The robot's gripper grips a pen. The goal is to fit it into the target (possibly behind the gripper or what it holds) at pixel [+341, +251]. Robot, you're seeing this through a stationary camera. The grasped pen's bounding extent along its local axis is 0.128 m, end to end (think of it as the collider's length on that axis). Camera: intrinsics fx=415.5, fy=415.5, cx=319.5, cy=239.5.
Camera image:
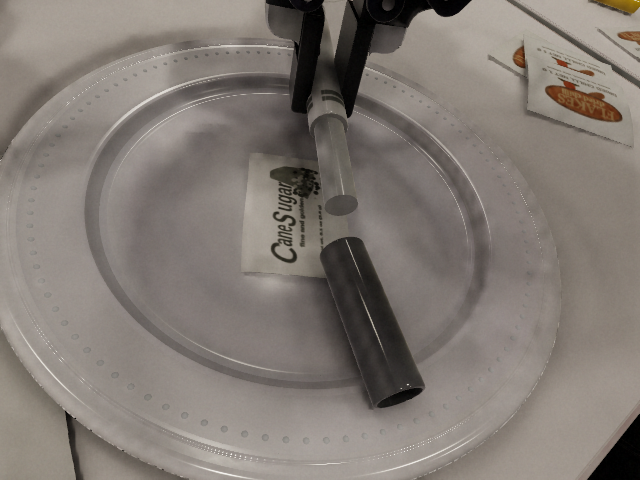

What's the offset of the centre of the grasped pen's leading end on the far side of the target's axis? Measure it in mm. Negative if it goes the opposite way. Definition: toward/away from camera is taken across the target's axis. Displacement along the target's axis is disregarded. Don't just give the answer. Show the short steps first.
Leading end at (341, 205), target at (341, 251)
Gap along the axis ≈ 13.5 mm
Pushed straight in, it lands at (355, 238)
Its miss has a component of 7.0 px to the near side
Scale that way ≈ 1.77 px/mm
Offset = 7.0 / 1.77 = 4.0 mm
=> -4.0
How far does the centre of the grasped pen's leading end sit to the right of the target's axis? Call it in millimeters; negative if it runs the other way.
5.3
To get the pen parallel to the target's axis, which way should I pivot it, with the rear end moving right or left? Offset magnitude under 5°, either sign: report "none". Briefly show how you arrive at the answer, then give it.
Leading end at (341, 205)
50 mm back along its center line: (325, 104)
If it were straight, that would be at (301, 111)
The difference has a component of 25.2 px right
At about 2.6 px/mm, that's 25.2 / 2.6 = 9.7 mm
Its rear end leans asin(9.7 / 50) = 11° that way, so its leading end points left
=> left
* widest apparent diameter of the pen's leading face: 34 px
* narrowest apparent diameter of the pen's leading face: 21 px
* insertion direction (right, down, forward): [0.28, 0.77, -0.57]
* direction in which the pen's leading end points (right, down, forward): [0.10, 0.83, -0.55]
